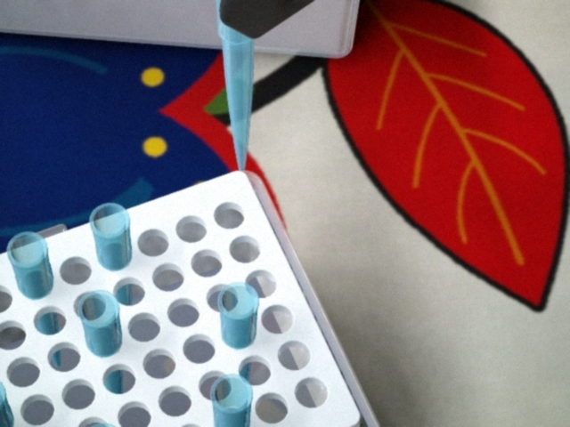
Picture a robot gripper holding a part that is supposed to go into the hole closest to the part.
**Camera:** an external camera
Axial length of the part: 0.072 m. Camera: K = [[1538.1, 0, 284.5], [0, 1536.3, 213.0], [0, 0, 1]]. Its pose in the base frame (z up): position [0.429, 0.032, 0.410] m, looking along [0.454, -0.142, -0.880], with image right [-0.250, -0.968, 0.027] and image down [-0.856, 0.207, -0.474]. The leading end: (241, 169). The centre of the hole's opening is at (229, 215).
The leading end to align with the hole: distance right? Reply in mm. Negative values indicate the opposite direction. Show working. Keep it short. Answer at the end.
Leading end at (241, 169), hole at (229, 215)
Gap along the axis ≈ 22.5 mm
Pushed straight in, it lands at (241, 212)
Its miss has a component of 12.1 px right
Scale that way ≈ 3.88 px/mm
Offset = 12.1 / 3.88 = 3.1 mm
Answer: -3.1

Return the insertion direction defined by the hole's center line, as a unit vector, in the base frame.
[0.00, 0.00, -1.00]

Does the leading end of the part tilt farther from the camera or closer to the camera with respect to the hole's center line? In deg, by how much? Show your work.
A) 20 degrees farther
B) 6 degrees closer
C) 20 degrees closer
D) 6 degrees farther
Leading end at (241, 169)
50 mm back along its center line: (238, 35)
If it were straight, that would be at (242, 54)
The difference has a component of 18.9 px farther from the camera
At about 3.8 px/mm, that's 18.9 / 3.8 = 5.0 mm
Its top leans asin(5.0 / 50) = 6° that way, so its leading end points closer to the camera
Answer: B

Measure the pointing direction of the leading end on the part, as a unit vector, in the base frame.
[-0.10, 0.01, -0.99]

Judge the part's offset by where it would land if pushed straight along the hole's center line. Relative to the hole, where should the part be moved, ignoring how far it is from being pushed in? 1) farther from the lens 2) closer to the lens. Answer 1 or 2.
2

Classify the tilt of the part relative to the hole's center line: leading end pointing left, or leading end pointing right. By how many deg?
1 degree right

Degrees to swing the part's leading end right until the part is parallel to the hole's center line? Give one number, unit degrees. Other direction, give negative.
-1

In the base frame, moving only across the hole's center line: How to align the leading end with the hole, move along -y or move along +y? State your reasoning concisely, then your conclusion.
Move right ≈ -3.1 mm, along [-0.23, -0.97, 0.00]
Move farther from the camera ≈ -0.7 mm, along [0.97, -0.23, 0.00]
y: -3.1 × -0.97 + -0.7 × -0.23 = 3.2 mm
Answer: +y
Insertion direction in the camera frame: [-0.03, 0.47, 0.88]
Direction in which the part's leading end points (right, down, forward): [-0.01, 0.56, 0.83]
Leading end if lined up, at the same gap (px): (229, 171)
